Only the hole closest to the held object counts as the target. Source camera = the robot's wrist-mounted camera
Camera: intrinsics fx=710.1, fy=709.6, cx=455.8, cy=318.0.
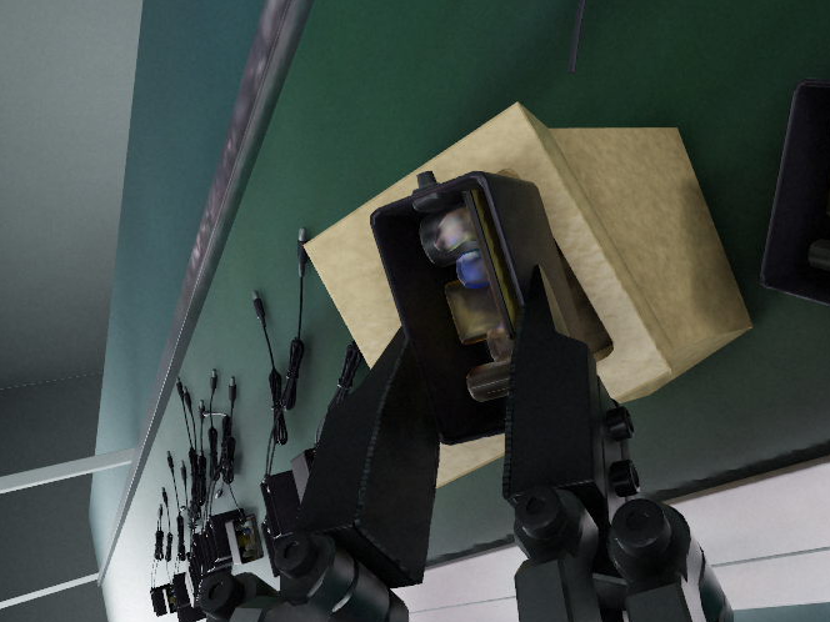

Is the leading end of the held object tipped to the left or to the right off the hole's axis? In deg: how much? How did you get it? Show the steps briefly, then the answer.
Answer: Leading end at [516, 294]
30 mm back along its center line: [477, 307]
If it were straight, that would be at [485, 305]
The difference has a component of 9.0 px to the left
At about 4.73 px/mm, that's 9.0 / 4.73 = 1.9 mm
Its rear end leans asin(1.9 / 30) = 4° that way, so its leading end points to the right
Final answer: Right, 4 degrees
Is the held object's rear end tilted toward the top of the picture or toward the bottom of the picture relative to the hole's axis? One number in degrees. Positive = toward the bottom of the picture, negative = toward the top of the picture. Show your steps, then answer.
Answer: Leading end at [516, 294]
30 mm back along its center line: [477, 307]
If it were straight, that would be at [485, 305]
The difference has a component of 2.8 px toward the bottom of the picture
At about 4.87 px/mm, that's 2.8 / 4.87 = 0.6 mm
Its rear end leans asin(0.6 / 30) = 1° that way, so its leading end points toward the top of the picture
Final answer: +1
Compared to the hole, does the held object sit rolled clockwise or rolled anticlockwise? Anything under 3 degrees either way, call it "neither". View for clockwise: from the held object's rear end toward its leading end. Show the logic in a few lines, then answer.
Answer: Across its leading end, its midline runs from [486, 197] to [547, 391]
Matched to the hole, that would run from [468, 206] to [566, 383]
So it's rolled about 12° clockwise
Final answer: Clockwise
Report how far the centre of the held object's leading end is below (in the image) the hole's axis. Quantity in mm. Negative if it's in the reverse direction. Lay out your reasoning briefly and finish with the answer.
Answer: Leading end at [516, 294], hole at [514, 285]
Gap along the axis ≈ 1.3 mm
Pushed straight in, it lands at [518, 293]
Its miss has a component of 8.2 px toward the bottom of the picture
Scale that way ≈ 4.06 px/mm
Offset = 8.2 / 4.06 = 2.0 mm
Final answer: +2.0
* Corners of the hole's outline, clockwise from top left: [416, 224], [511, 163], [618, 351], [516, 403]
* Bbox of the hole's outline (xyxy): [416, 163, 618, 403]
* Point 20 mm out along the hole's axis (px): [494, 291]
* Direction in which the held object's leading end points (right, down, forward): [0.35, -0.12, 0.93]
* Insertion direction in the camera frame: [0.29, -0.11, 0.95]
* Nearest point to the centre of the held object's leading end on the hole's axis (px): [513, 285]
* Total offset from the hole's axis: 2.3 mm
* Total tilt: 4 degrees
